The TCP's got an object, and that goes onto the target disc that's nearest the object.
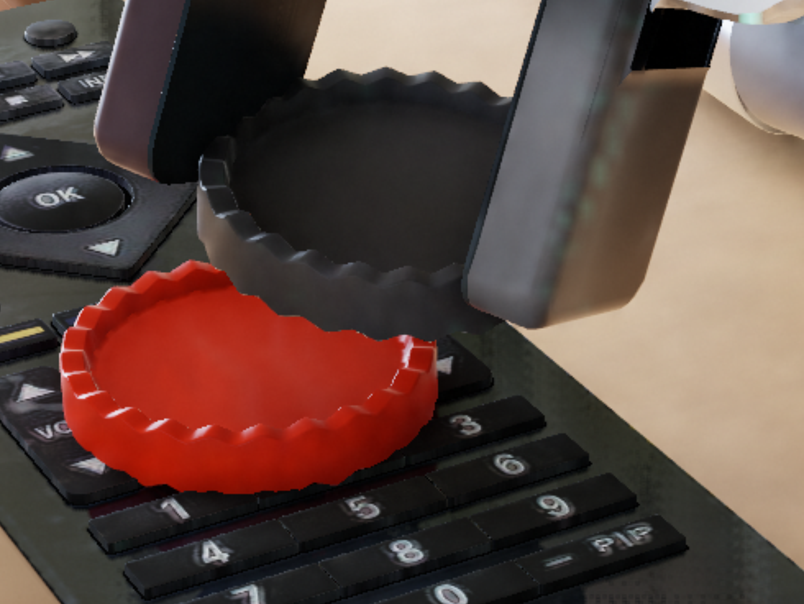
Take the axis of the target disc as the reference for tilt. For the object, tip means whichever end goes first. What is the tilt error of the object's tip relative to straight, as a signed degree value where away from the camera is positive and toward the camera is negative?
+6.4°
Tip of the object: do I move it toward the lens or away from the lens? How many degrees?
Toward the lens, 6.4°
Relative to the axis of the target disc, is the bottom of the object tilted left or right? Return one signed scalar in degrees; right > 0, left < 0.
-4.2
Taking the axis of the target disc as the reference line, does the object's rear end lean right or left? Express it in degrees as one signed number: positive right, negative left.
4.2
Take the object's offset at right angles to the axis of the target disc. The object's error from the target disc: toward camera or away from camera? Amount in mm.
Toward camera, 4.5 mm.
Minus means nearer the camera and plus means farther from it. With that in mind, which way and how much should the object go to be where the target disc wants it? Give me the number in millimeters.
+4.5 mm
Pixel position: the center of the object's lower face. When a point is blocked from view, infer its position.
[392, 231]
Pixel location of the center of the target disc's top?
[247, 339]
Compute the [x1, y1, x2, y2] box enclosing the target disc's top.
[58, 251, 436, 436]
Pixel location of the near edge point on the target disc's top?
[246, 437]
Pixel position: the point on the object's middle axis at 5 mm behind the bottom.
[395, 181]
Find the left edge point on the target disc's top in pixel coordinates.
[57, 346]
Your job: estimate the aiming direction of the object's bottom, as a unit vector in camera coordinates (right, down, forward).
[-0.03, 0.83, 0.56]
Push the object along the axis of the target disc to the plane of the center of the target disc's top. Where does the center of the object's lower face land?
[395, 359]
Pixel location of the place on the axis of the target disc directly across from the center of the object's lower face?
[241, 212]
